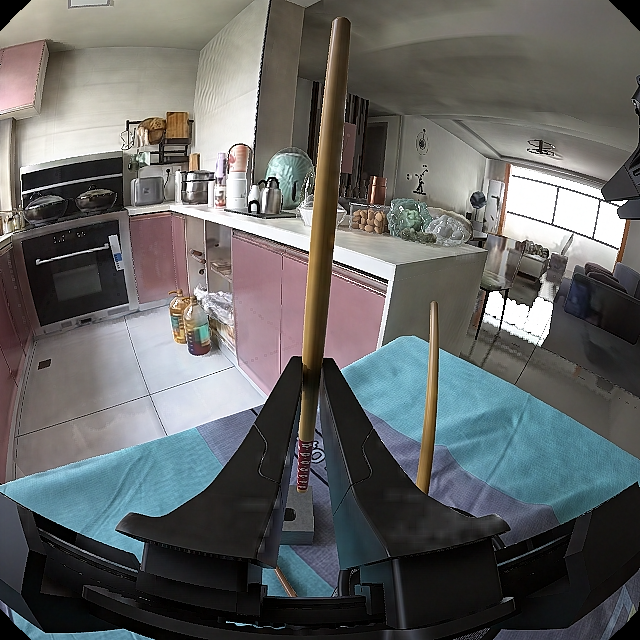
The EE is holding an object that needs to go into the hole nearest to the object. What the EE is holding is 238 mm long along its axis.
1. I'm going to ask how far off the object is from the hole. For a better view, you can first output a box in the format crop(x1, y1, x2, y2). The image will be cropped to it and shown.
crop(250, 440, 350, 540)
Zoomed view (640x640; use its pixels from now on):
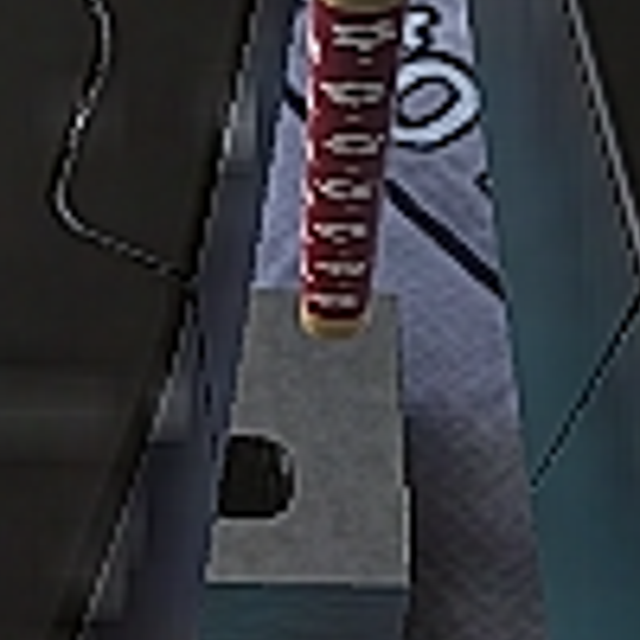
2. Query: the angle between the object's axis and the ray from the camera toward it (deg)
18°
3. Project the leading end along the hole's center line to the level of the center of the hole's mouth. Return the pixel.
(328, 390)
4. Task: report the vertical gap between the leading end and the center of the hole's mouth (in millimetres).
19.2 mm
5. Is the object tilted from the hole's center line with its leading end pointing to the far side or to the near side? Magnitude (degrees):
Far side, 12°
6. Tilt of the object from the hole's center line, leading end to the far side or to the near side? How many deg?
Far side, 12°
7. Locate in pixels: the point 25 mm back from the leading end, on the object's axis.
(340, 238)
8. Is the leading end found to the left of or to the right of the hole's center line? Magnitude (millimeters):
Right, 9.4 mm
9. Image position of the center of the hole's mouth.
(244, 477)
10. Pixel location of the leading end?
(335, 312)
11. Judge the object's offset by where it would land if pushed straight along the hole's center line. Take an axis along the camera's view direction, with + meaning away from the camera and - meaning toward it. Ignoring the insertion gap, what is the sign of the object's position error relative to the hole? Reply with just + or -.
+
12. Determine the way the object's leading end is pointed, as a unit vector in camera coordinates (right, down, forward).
[-0.07, 0.78, 0.63]
